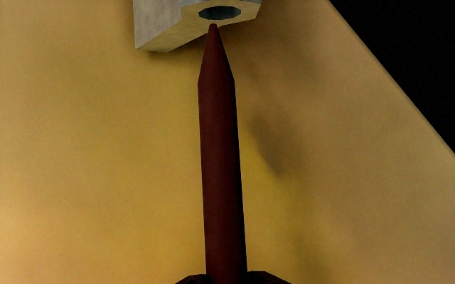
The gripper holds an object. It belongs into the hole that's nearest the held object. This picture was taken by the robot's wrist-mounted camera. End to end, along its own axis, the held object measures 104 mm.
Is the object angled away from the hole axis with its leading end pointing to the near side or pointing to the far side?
far side
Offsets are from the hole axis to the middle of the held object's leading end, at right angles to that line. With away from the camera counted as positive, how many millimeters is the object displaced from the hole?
-4.6 mm
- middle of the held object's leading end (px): [213, 25]
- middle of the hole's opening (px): [219, 13]
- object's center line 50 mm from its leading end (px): [223, 212]
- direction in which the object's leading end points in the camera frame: [-0.06, -0.97, 0.25]
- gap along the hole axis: 4.7 mm
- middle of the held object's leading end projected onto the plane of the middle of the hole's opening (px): [212, 8]
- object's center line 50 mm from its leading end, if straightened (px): [224, 211]
